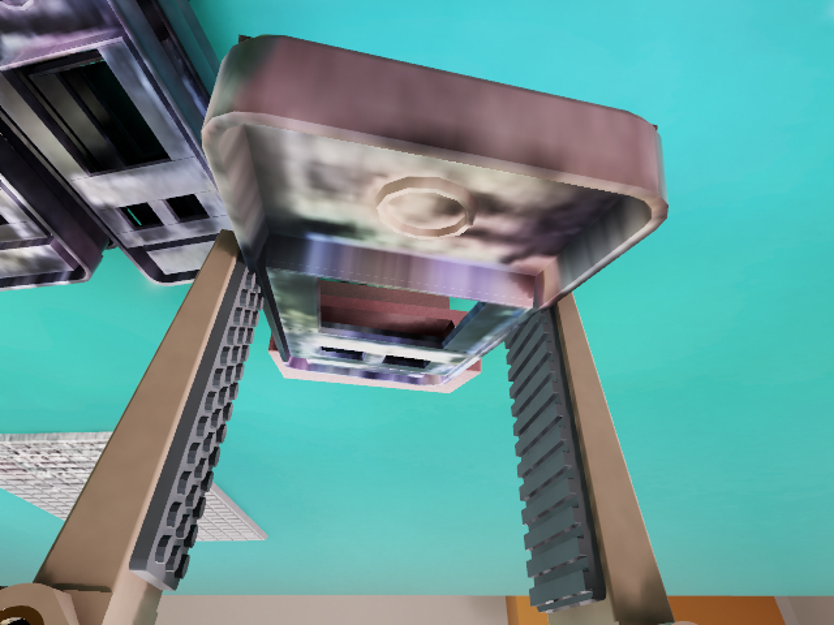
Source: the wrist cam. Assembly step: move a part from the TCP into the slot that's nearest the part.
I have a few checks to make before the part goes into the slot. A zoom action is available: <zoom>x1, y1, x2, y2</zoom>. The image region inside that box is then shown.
<zoom>130, 0, 650, 520</zoom>
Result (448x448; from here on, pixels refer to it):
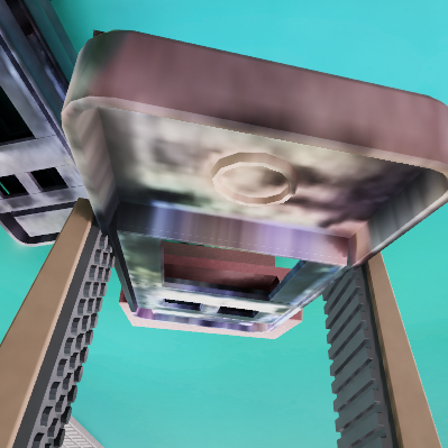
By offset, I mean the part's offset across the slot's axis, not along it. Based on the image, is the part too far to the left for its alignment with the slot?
Yes
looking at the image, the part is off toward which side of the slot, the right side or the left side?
the left side
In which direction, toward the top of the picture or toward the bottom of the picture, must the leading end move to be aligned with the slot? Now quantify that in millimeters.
13.7 mm up
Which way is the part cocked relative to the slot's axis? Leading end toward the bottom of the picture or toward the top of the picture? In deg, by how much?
0.8° down
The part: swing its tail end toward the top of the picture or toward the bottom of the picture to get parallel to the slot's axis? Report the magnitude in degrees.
0.8° down
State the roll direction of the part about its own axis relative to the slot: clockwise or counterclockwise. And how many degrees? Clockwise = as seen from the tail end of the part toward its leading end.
1.3° clockwise
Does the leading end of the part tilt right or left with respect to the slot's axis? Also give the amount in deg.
1.6° left
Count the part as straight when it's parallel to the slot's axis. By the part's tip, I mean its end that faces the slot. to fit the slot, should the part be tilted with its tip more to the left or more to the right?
right
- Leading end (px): (203,312)
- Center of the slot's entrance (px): (215,283)
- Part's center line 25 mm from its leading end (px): (209,298)
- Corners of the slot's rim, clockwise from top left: (152,261), (279,276), (278,304), (148,291)
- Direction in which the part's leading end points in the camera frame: [-0.18, 0.31, 0.93]
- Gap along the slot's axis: 2.4 mm
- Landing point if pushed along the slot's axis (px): (203,313)
